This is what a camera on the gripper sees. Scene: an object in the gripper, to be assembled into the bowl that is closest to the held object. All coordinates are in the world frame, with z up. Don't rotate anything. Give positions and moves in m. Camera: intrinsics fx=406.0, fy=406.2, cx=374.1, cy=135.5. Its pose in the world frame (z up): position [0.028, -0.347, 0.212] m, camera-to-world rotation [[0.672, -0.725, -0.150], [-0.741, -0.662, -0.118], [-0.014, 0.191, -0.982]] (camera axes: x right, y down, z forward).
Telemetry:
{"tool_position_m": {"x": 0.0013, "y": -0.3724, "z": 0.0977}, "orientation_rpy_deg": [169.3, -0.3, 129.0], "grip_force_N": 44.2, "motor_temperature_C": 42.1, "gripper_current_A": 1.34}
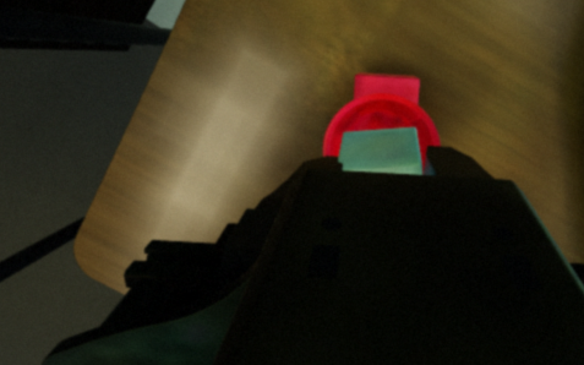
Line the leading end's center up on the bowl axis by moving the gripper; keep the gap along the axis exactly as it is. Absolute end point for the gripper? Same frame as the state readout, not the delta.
{"x": -0.0020, "y": -0.3752, "z": 0.0977}

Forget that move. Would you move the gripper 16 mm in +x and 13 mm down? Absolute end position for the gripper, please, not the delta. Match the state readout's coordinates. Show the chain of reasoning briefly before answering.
Now at {"x": 0.0013, "y": -0.3724, "z": 0.0977}
Move by {"x": 0.0160, "y": 0.0000, "z": -0.0130}
x: 0.0013 + 0.0160 = 0.0173
y: -0.3724 + 0.0000 = -0.3724
z: 0.0977 - 0.0130 = 0.0847
Answer: {"x": 0.0173, "y": -0.3724, "z": 0.0847}
